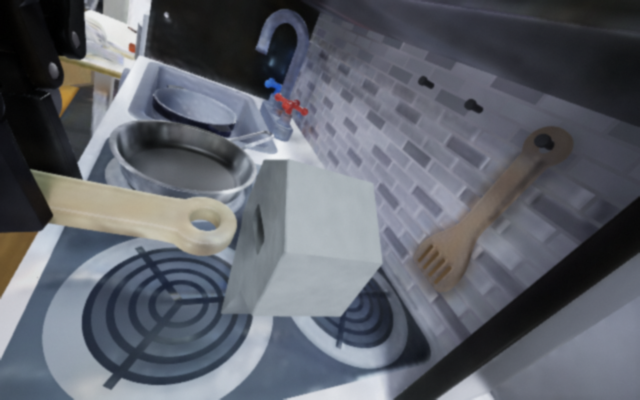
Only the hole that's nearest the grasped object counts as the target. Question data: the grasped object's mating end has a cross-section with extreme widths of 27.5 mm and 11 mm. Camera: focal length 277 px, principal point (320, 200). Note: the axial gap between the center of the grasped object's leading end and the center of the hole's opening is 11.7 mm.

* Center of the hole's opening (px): (258, 227)
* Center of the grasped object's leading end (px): (235, 230)
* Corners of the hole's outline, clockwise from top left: (258, 201), (265, 239), (256, 257), (252, 218)
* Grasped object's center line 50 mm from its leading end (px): (107, 209)
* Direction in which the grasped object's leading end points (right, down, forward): [0.89, 0.22, 0.40]
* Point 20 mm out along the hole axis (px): (216, 221)
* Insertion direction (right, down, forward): [0.87, 0.20, 0.46]
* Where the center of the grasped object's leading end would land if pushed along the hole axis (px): (259, 234)
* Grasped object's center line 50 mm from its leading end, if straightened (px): (104, 212)
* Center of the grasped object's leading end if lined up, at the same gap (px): (234, 224)

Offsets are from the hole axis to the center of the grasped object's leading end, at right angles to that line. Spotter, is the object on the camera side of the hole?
Yes

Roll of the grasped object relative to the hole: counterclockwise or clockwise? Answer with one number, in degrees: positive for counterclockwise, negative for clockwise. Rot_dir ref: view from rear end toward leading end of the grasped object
-9

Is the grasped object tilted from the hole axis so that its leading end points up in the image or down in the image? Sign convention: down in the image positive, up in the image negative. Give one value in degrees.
1

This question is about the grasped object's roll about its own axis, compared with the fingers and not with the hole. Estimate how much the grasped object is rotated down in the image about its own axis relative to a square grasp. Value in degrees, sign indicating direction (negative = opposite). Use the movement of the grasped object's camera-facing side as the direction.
6

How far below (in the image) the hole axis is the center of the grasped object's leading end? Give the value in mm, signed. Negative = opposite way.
3.1

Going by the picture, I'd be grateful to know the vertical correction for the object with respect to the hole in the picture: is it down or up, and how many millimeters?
Up, 3.1 mm

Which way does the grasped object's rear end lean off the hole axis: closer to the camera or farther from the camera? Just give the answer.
Farther
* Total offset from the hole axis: 5.1 mm
